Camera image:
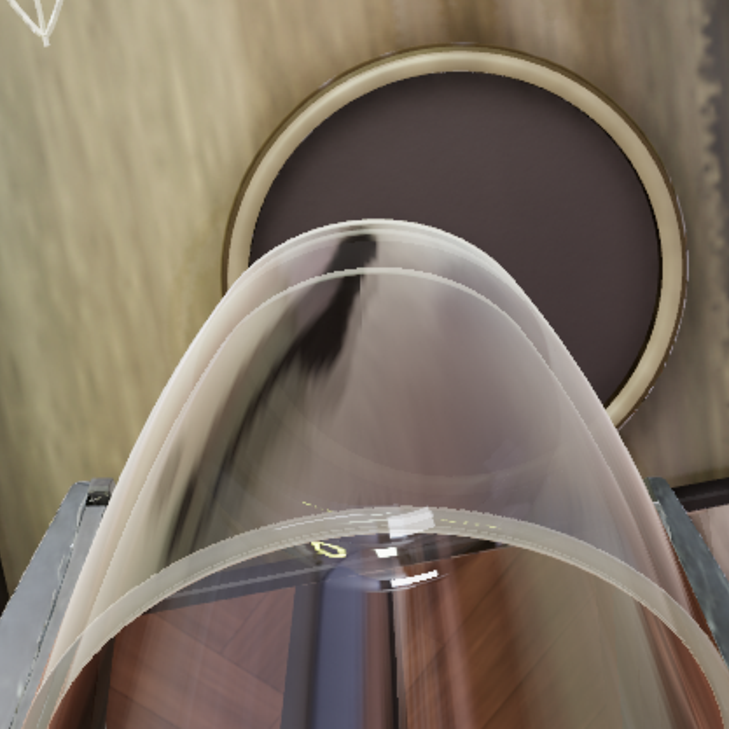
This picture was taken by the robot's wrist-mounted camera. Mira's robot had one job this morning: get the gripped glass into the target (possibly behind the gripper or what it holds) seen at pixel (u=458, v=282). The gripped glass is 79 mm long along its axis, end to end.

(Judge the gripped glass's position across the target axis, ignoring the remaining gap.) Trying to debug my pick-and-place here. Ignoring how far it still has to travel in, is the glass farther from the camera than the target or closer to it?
Farther

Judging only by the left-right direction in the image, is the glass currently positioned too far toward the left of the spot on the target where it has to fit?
Yes

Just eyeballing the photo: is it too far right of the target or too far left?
It's too far left.

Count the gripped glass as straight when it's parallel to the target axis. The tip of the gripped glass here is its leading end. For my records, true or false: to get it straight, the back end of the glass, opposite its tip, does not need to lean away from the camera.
True

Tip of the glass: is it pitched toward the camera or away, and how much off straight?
Toward, 10°

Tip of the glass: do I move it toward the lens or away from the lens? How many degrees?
Away from the lens, 10°

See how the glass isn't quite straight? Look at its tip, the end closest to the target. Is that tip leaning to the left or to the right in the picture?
Right

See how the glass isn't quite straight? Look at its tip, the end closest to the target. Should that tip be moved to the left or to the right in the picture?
Left

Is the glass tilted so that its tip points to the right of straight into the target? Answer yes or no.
yes
